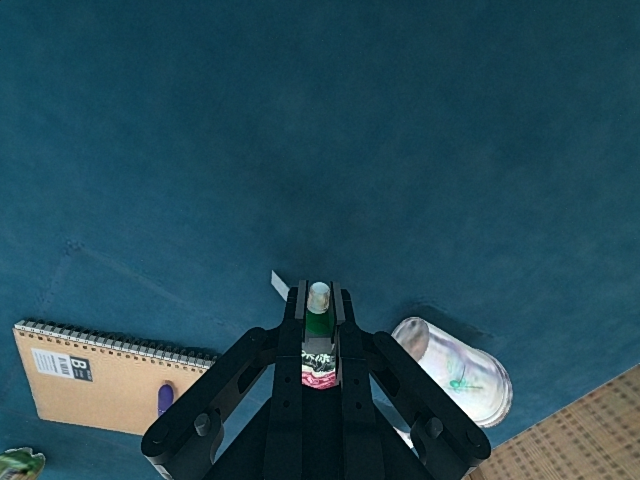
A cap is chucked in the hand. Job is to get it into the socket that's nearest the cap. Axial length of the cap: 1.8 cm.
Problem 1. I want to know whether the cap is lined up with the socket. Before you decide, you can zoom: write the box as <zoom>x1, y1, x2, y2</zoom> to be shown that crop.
<zoom>260, 270, 360, 370</zoom>
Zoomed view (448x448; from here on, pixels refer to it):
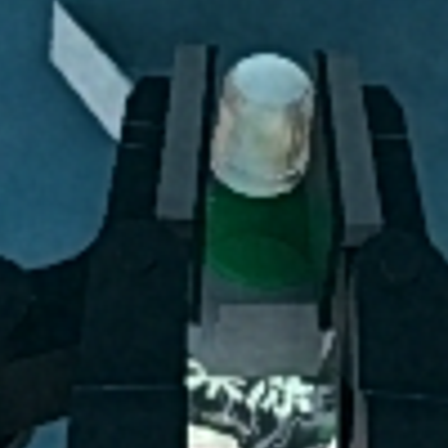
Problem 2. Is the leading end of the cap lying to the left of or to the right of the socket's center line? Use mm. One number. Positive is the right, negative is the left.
-3.0
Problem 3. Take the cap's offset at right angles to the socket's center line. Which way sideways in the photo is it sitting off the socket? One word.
left
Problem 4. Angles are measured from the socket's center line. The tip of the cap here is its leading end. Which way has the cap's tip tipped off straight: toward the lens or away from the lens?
Away from the lens, by 6°.
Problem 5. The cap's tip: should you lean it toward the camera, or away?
toward
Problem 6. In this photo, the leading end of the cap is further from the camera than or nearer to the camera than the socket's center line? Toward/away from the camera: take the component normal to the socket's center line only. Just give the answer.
further
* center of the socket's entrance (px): (264, 231)
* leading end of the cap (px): (258, 159)
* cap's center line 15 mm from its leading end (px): (269, 92)
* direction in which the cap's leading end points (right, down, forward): [-0.12, 0.86, 0.49]
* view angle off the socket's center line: 46 degrees
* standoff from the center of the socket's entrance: 6.6 mm
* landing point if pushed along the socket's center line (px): (253, 190)
